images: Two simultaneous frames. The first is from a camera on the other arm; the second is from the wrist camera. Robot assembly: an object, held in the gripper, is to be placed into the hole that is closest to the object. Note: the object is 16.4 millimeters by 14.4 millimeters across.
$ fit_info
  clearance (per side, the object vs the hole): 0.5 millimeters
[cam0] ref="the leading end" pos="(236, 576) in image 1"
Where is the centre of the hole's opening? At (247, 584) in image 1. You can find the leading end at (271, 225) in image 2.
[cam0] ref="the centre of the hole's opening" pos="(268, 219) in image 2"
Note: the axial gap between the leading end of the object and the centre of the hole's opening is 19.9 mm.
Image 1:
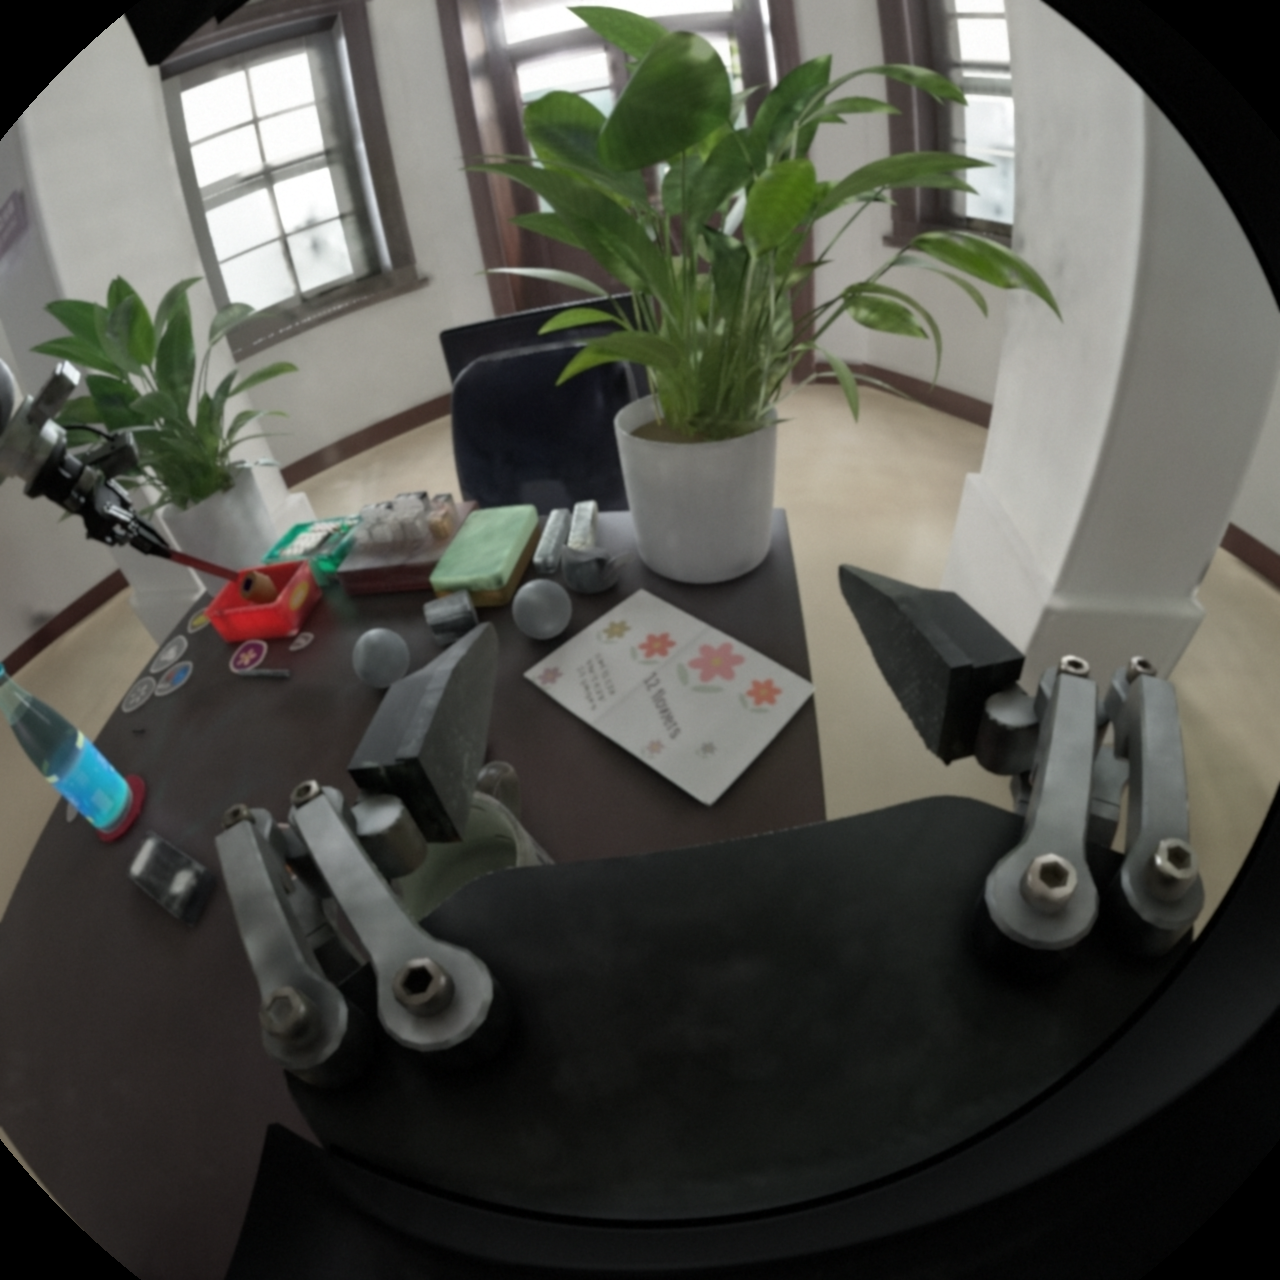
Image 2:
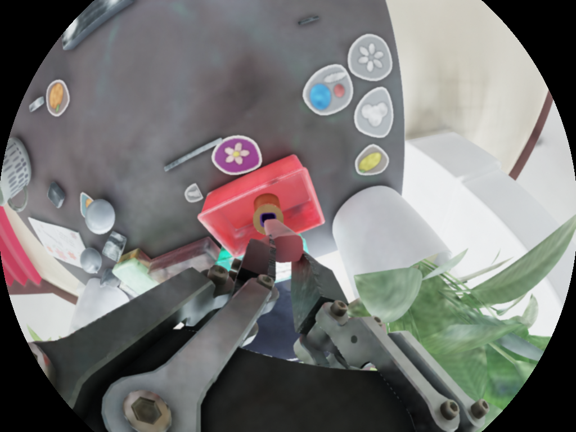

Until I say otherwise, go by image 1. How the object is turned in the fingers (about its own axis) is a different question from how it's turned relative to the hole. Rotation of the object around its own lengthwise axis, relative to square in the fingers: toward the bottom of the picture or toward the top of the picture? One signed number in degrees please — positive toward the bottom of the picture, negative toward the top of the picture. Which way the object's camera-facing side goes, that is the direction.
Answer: -28
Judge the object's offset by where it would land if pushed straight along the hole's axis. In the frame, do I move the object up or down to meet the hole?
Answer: down
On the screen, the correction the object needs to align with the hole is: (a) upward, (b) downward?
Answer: (b) downward
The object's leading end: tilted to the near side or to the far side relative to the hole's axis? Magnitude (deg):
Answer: 4° to the near side
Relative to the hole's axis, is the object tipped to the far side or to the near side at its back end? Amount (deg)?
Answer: 4° to the far side
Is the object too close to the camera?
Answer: No.
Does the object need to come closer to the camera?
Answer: Yes.
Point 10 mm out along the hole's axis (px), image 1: (242, 582)
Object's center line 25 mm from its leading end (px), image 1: (220, 571)
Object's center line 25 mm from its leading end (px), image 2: (273, 228)
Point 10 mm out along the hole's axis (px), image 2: (268, 221)
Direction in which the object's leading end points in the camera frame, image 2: [-0.15, -0.05, 0.99]
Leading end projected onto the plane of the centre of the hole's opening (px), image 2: (271, 223)
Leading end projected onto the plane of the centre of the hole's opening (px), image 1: (247, 581)
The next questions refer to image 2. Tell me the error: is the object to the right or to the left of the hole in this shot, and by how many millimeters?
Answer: To the right, 4.0 millimeters
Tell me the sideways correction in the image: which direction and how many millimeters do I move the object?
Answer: Left, 4.0 mm
